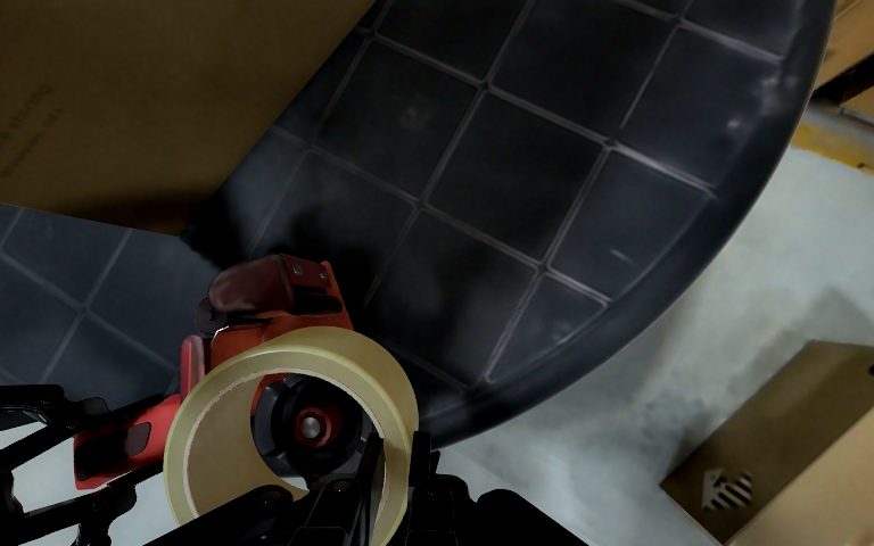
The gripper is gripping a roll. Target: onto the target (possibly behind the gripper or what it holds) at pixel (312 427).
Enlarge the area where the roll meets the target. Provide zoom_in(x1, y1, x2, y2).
zoom_in(160, 236, 470, 546)
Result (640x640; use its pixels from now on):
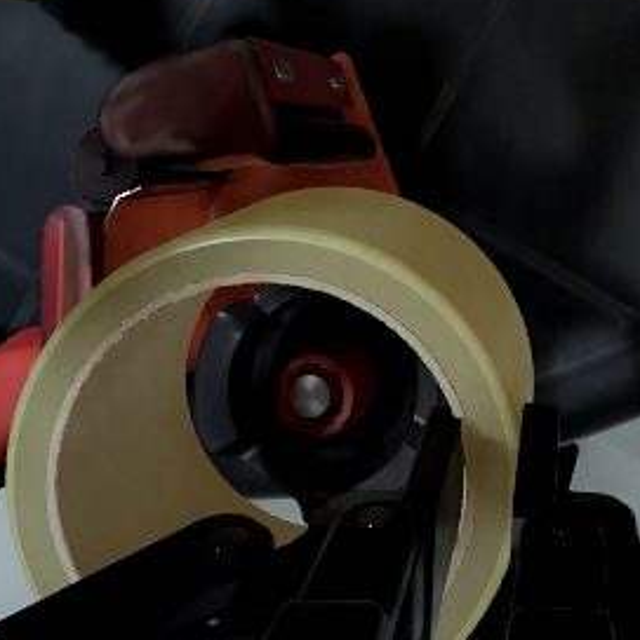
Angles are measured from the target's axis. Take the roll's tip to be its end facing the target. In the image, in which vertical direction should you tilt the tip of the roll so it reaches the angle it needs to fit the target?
Down
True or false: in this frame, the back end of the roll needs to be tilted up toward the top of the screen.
True
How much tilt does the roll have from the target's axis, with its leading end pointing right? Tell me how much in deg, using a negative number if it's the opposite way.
-7
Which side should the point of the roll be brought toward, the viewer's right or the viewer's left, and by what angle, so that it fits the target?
The viewer's right, 7°
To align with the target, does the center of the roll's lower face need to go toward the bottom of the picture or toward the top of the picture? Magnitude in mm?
7.6 mm down
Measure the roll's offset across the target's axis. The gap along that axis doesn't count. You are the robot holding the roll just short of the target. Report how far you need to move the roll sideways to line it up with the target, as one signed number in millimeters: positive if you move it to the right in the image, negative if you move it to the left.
-10.8 mm
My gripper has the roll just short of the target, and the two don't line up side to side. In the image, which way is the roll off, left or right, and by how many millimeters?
Right, 10.8 mm
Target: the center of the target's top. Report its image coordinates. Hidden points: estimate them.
(313, 396)
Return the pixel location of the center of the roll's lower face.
(338, 379)
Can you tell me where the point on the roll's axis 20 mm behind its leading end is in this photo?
(312, 415)
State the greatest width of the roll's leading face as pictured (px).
390
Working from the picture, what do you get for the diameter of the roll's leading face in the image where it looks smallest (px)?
382
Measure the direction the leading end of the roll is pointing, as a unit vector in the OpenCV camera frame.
[-0.01, -0.01, 1.00]
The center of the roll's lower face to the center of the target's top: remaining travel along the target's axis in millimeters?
9.7 mm
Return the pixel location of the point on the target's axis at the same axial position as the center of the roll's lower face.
(296, 408)
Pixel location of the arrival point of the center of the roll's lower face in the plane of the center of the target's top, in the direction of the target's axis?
(353, 368)
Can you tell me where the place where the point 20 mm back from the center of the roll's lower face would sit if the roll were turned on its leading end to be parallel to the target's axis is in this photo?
(301, 406)
